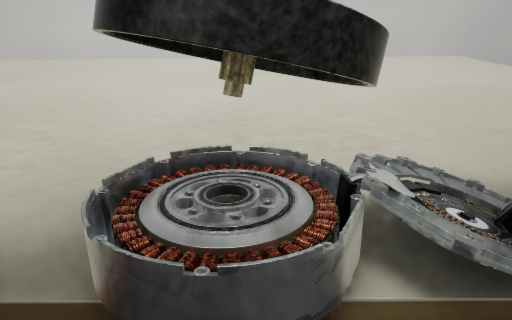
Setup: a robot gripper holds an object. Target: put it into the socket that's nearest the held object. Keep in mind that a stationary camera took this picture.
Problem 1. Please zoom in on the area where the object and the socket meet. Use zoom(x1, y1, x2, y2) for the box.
zoom(60, 0, 370, 310)
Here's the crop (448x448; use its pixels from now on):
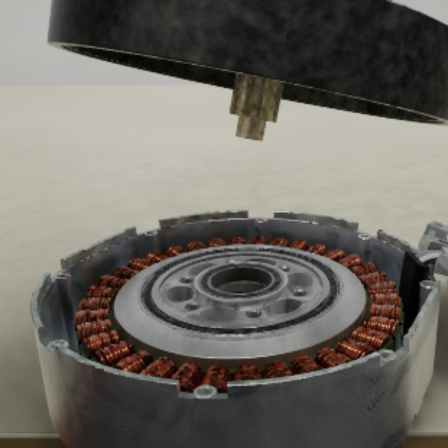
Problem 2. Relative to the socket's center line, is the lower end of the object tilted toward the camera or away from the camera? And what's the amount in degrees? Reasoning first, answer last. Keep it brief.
If it were straight, the object would be seen about 79° from end-on
It's seen about 87° from end-on
Its tail end leans 87 - 79 = 8° away from the camera, so its lower end points toward the camera
Final answer: 8° toward
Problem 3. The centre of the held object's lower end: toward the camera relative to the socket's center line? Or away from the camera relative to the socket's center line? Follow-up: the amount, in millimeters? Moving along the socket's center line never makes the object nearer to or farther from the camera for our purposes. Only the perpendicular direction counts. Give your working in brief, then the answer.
Lower end at (249, 138), socket at (241, 279)
Gap along the axis ≈ 35.0 mm
Pushed straight in, it lands at (253, 282)
Its miss has a component of 3.2 px toward the camera
Scale that way ≈ 1.73 px/mm
Offset = 3.2 / 1.73 = 1.8 mm
Final answer: 1.8 mm toward
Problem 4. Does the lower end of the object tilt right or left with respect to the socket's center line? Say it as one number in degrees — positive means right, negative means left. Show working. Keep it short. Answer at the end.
Lower end at (249, 138)
20 mm back along its center line: (265, 46)
If it were straight, that would be at (246, 43)
The difference has a component of 19.6 px right
At about 4.71 px/mm, that's 19.6 / 4.71 = 4.2 mm
Its tail end leans asin(4.2 / 20) = 12° that way, so its lower end points left
Final answer: -12
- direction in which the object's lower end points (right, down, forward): [-0.19, 0.96, 0.19]
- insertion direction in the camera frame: [0.01, 0.94, 0.34]
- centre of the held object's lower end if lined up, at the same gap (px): (235, 137)
